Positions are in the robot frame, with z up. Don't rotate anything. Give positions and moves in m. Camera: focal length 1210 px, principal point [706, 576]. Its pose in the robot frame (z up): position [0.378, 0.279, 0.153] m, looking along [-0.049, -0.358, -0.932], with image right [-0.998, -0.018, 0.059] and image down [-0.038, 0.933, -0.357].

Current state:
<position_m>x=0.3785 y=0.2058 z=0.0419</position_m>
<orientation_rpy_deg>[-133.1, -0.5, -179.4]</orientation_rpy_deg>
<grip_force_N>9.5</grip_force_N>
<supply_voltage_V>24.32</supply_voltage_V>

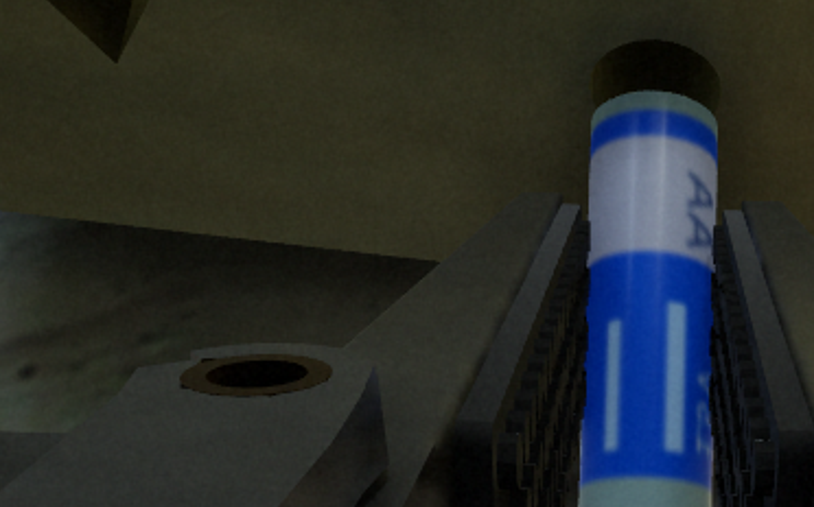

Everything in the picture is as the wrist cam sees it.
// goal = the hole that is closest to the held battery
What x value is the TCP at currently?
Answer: 0.3785 m
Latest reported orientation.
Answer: [-133.1, -0.5, -179.4]
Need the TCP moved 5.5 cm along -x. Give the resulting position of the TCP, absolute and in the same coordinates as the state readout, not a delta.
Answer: x=0.3235 y=0.2058 z=0.0419
